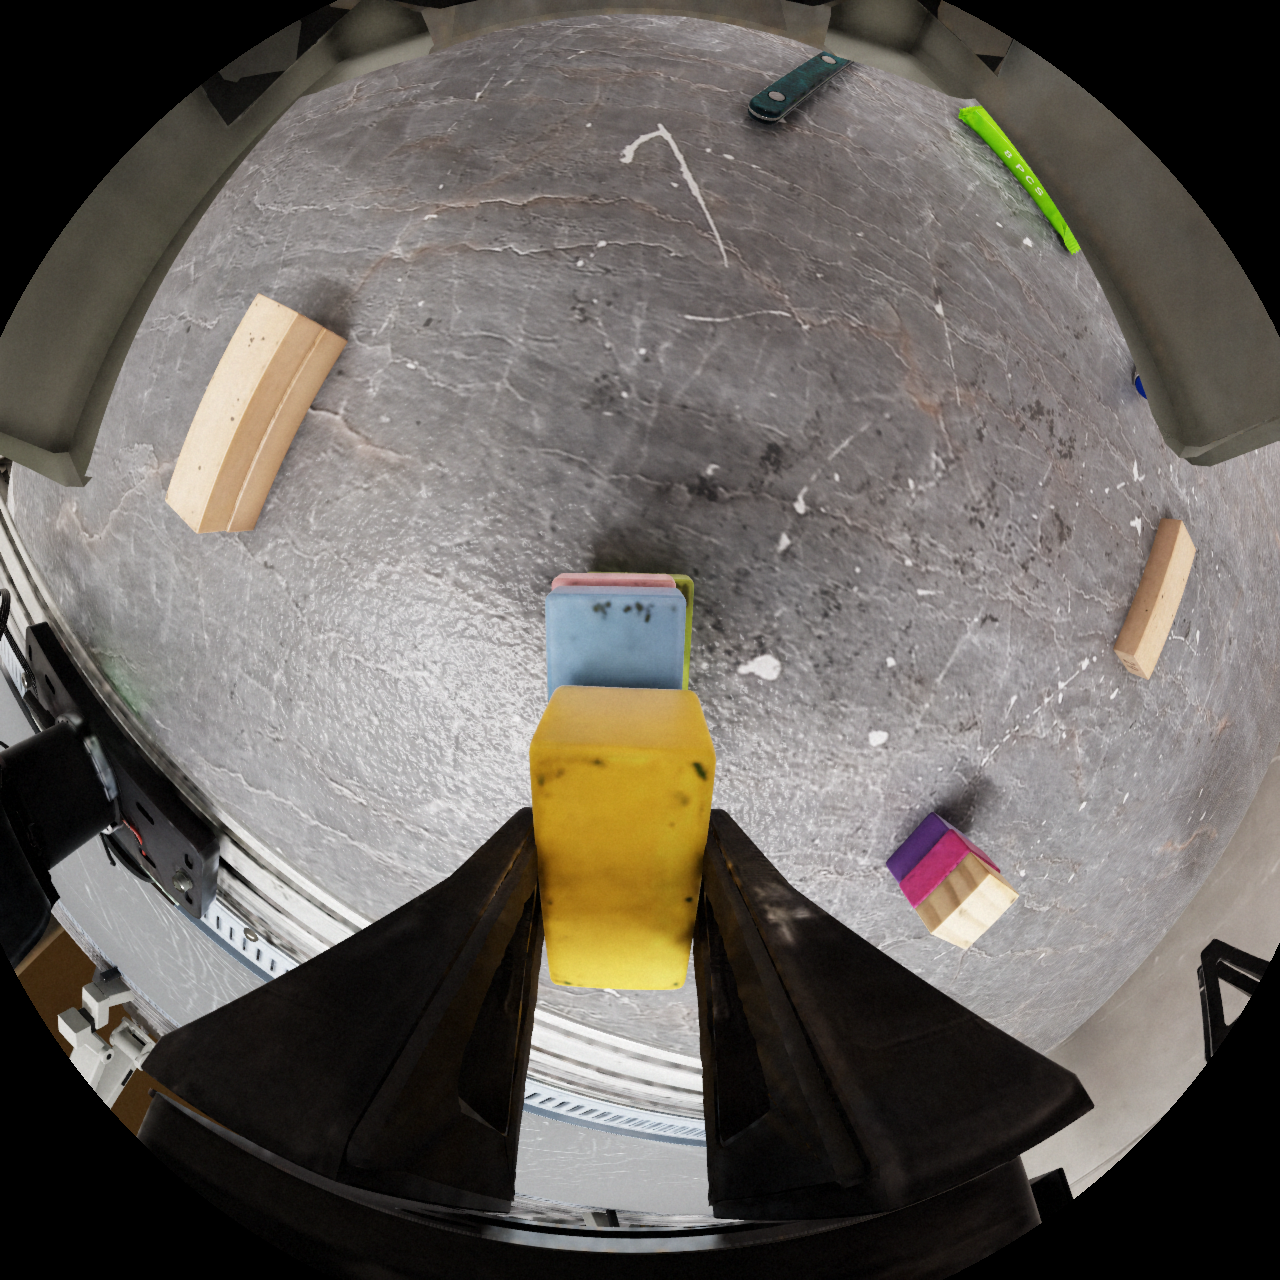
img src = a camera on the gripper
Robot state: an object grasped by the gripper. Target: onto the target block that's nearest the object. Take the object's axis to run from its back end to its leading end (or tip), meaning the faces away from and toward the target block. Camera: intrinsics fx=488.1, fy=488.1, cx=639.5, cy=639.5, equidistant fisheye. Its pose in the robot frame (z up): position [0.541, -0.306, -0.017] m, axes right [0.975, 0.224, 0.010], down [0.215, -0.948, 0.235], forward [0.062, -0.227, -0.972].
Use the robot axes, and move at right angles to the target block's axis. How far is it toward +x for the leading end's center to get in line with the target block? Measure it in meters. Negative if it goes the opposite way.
-0.005

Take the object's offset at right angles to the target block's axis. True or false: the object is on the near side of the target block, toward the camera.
False

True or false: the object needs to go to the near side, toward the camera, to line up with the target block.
True

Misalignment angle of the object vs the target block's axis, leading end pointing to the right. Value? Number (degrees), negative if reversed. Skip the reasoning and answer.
0

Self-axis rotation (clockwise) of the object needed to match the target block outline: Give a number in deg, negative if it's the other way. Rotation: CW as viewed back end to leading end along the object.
-1

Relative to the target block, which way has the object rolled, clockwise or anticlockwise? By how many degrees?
Clockwise, 1°

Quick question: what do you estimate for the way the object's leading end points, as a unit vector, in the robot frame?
[0.00, 0.00, -1.00]

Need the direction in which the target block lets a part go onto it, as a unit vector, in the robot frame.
[0.00, 0.00, -1.00]

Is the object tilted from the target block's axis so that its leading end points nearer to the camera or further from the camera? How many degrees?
0°

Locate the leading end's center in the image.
(622, 808)

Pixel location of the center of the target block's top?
(613, 735)

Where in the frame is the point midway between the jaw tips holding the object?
(621, 841)

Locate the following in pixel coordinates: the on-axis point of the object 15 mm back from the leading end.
(620, 848)

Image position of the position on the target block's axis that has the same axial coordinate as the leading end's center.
(613, 742)

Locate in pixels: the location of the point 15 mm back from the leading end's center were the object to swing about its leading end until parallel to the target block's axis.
(621, 848)

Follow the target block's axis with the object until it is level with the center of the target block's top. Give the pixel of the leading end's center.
(623, 800)
